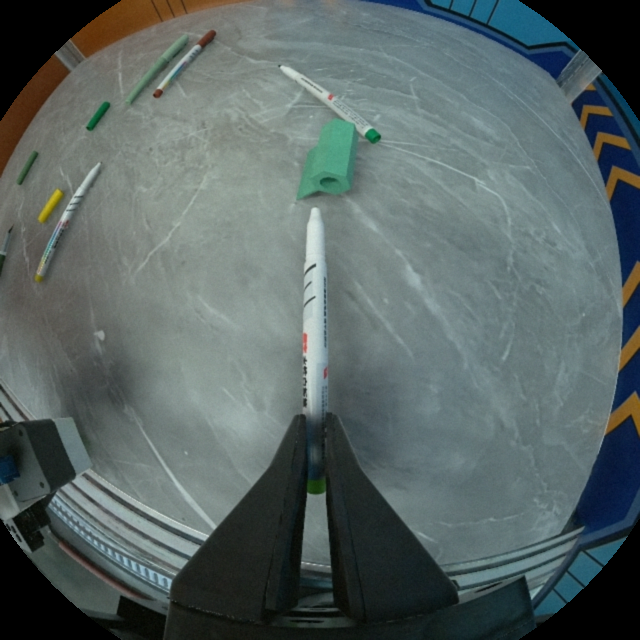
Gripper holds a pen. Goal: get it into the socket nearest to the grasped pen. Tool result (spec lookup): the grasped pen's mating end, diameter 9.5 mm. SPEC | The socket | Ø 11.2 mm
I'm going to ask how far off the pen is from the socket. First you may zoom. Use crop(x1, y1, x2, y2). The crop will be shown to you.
crop(260, 140, 390, 270)
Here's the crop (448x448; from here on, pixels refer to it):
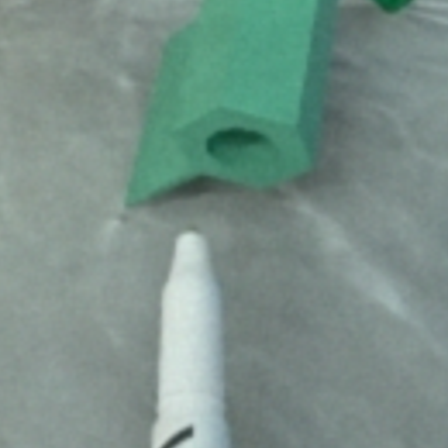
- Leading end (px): (192, 227)
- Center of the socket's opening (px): (242, 150)
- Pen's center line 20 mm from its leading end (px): (191, 345)
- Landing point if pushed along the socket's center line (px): (209, 142)
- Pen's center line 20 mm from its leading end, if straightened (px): (167, 351)
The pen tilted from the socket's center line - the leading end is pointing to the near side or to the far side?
Far side
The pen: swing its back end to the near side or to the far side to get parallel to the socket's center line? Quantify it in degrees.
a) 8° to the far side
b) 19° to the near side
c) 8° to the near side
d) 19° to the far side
a
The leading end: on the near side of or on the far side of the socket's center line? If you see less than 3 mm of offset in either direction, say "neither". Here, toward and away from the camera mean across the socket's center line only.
neither
